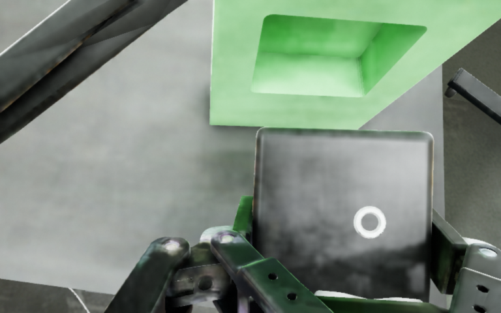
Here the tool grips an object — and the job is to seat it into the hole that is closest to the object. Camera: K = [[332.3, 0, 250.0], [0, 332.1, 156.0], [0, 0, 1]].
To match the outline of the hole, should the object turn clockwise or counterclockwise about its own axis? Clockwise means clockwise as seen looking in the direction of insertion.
Clockwise

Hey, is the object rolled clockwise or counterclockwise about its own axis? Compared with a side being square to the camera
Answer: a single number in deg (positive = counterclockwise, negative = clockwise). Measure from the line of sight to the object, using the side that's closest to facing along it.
-10

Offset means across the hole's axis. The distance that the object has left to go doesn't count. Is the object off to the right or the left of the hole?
It's off to the right.

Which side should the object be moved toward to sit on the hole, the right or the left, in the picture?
left

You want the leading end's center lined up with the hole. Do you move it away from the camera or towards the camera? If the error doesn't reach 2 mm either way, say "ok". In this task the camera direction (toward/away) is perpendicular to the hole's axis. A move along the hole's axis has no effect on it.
Towards

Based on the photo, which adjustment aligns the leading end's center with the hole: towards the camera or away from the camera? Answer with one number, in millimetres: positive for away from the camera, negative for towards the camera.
-6.1

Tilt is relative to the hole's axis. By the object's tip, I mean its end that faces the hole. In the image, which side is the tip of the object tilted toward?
Right

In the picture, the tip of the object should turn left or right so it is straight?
left

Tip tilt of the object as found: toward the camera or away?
As found, the tip is tilted 11° toward the camera.

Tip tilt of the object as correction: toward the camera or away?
As correction, the tip should be tilted 11° away from the camera.

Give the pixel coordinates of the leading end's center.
x=333, y=137

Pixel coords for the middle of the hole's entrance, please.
x=325, y=65

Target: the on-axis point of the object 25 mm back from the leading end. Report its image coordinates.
x=332, y=185

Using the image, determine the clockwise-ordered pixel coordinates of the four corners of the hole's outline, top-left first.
x=266, y=13, x=436, y=26, x=362, y=97, x=245, y=92

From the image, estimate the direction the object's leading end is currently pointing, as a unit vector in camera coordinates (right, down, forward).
[0.04, -1.00, 0.05]

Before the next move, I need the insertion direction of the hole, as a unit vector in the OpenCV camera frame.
[-0.01, -0.96, 0.26]

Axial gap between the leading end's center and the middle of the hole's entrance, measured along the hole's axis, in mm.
39.1 mm

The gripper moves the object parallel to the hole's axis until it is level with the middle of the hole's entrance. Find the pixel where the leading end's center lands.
x=327, y=70

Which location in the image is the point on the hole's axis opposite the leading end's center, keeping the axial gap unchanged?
x=330, y=134

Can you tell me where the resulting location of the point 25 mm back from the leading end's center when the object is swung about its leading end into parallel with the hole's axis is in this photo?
x=337, y=184

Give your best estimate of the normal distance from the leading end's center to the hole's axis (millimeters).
6.2
